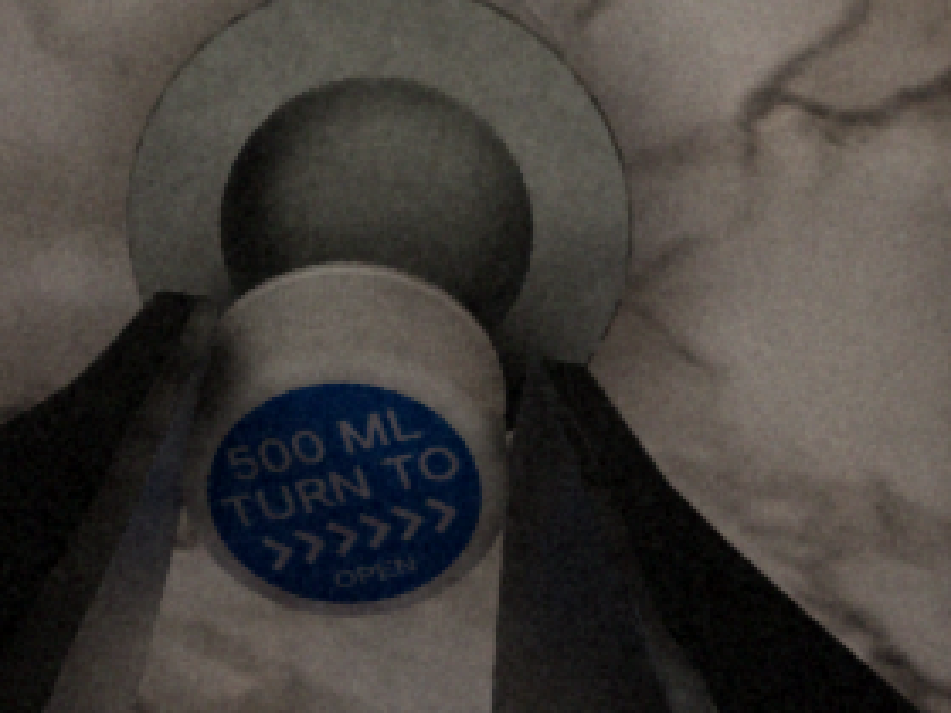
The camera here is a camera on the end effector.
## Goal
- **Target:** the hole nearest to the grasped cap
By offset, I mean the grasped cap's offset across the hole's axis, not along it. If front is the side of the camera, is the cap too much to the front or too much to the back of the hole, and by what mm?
Too much to the back, 15.8 mm.
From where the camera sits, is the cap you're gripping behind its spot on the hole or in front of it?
Behind
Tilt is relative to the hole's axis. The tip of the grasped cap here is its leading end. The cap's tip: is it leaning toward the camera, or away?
toward
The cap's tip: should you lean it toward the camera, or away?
away
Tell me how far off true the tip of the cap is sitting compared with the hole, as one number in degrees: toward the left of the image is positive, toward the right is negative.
6°
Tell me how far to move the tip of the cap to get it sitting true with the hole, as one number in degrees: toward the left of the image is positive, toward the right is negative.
-6°
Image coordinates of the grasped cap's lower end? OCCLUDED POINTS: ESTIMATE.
(348, 395)
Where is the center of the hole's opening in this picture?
(374, 231)
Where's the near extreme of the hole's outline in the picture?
(406, 80)
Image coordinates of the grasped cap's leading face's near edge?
(380, 263)
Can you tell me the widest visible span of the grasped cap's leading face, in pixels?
310 px
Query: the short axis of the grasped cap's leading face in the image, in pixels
257 px
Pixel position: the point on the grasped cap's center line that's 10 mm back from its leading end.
(345, 461)
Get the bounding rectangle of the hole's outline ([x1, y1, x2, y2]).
[219, 76, 533, 379]
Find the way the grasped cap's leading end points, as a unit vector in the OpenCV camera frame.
[0.03, -0.37, 0.93]
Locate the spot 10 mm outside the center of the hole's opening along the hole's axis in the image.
(367, 262)
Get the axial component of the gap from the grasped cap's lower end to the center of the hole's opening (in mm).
5.1 mm
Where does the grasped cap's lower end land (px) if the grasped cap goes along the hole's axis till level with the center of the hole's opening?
(353, 374)
